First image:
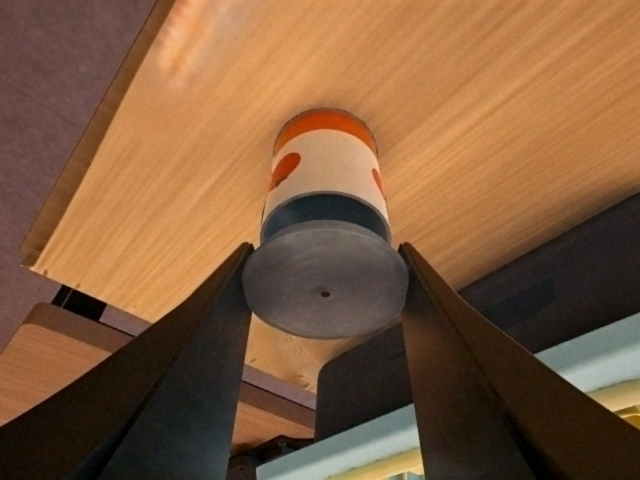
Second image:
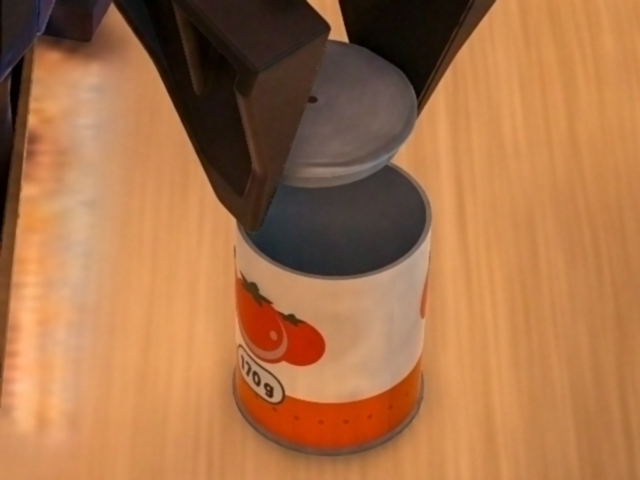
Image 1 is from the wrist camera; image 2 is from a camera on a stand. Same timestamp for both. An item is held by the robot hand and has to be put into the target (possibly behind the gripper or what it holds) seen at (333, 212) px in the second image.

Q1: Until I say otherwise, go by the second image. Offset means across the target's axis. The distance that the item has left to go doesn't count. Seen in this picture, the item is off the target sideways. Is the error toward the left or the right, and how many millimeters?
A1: Toward the left, 5 mm

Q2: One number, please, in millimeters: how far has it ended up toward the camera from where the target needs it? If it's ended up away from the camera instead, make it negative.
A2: -5 mm

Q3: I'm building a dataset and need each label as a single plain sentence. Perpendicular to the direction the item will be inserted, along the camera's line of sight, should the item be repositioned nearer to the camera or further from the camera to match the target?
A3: It should be repositioned nearer to the camera.

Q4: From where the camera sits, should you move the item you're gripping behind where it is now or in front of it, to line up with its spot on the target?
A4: In front
